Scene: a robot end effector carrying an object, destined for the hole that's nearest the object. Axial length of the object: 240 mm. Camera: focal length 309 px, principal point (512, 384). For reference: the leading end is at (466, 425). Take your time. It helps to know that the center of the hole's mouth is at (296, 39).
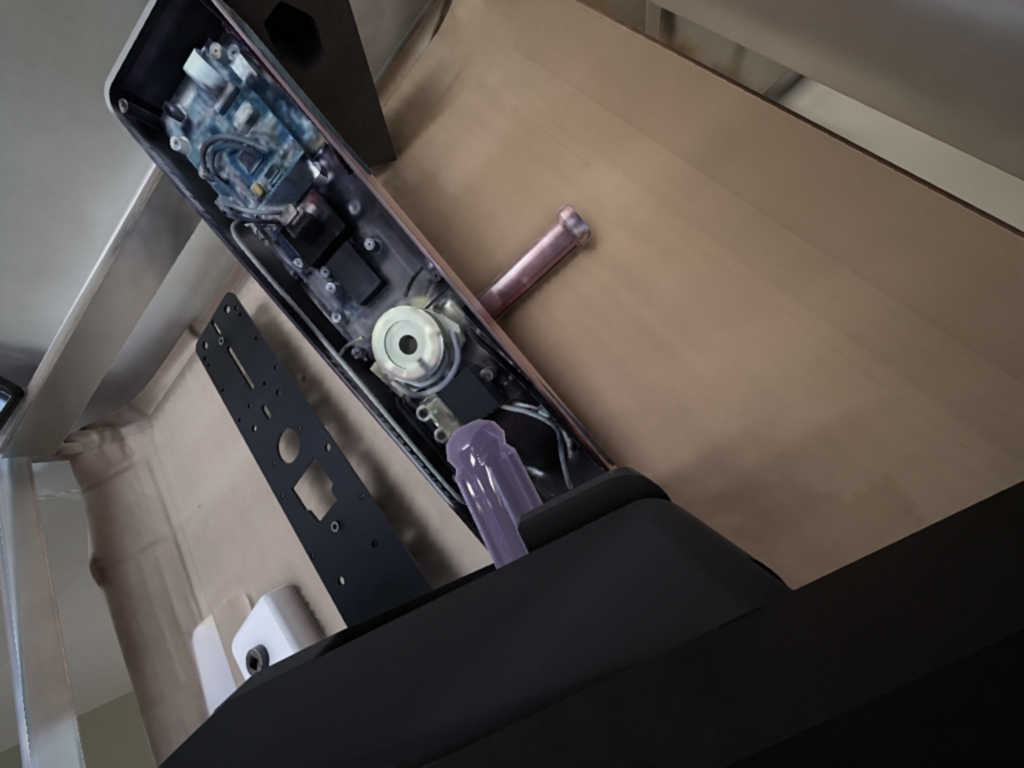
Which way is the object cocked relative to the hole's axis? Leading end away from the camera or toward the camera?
toward
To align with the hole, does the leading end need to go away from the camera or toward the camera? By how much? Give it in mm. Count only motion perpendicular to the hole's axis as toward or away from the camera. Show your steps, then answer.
Leading end at (466, 425), hole at (296, 39)
Gap along the axis ≈ 256.5 mm
Pushed straight in, it lands at (282, 23)
Its miss has a component of 19.0 px toward the camera
Scale that way ≈ 2.62 px/mm
Offset = 19.0 / 2.62 = 7.3 mm
=> 7.3 mm away
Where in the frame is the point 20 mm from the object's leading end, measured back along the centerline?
(491, 476)
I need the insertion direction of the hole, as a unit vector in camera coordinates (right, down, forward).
[-0.45, -0.86, 0.25]
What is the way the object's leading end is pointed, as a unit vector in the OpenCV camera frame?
[-0.45, -0.88, 0.14]
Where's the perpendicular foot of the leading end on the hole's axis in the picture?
(476, 424)
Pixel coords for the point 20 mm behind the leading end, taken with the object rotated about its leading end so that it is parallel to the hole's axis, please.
(490, 477)
